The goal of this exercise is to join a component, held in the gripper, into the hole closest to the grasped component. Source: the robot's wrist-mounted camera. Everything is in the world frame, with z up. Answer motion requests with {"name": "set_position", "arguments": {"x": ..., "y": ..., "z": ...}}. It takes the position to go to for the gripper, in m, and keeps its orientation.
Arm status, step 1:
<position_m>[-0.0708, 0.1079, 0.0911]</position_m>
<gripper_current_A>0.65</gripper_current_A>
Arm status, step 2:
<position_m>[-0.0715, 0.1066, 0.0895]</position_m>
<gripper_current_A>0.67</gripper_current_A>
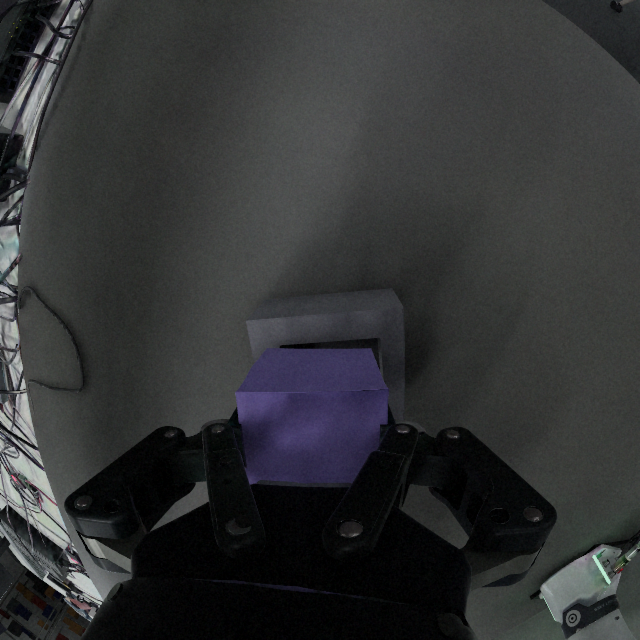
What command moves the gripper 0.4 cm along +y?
{"name": "set_position", "arguments": {"x": -0.0715, "y": 0.1106, "z": 0.0895}}

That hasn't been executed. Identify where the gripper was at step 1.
[-0.0708, 0.1079, 0.0911]
